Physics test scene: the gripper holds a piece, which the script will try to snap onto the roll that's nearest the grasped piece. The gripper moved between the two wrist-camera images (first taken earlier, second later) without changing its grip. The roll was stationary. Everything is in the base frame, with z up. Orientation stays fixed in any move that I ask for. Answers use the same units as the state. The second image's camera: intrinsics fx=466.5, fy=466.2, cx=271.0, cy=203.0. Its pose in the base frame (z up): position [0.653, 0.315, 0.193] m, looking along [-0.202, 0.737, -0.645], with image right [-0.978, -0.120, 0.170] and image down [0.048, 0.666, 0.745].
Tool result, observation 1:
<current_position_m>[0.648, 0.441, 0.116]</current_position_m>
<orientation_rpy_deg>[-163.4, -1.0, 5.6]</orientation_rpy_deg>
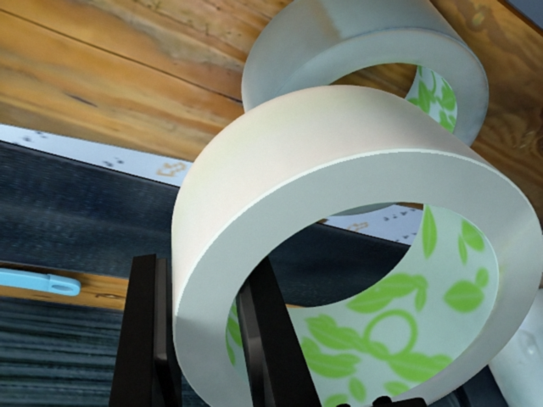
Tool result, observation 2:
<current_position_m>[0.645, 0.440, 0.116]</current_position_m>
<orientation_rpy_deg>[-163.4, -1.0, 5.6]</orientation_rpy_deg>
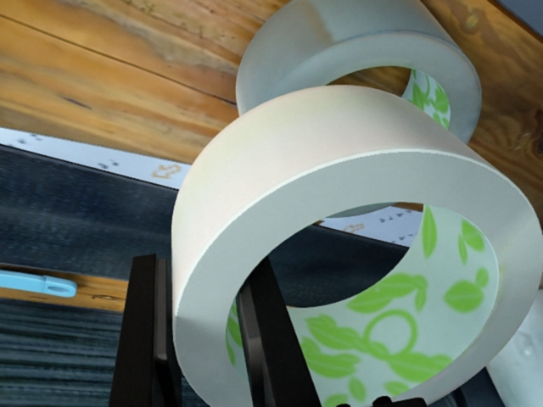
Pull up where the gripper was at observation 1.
[0.648, 0.441, 0.116]
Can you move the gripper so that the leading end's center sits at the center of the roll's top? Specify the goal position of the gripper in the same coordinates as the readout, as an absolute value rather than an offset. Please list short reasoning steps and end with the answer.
Now at [0.645, 0.440, 0.116]
Move by [-0.033, 0.003, -0.049]
x: 0.645 - 0.033 = 0.612
y: 0.440 + 0.003 = 0.443
z: 0.116 - 0.049 = 0.067
So: [0.612, 0.443, 0.067]
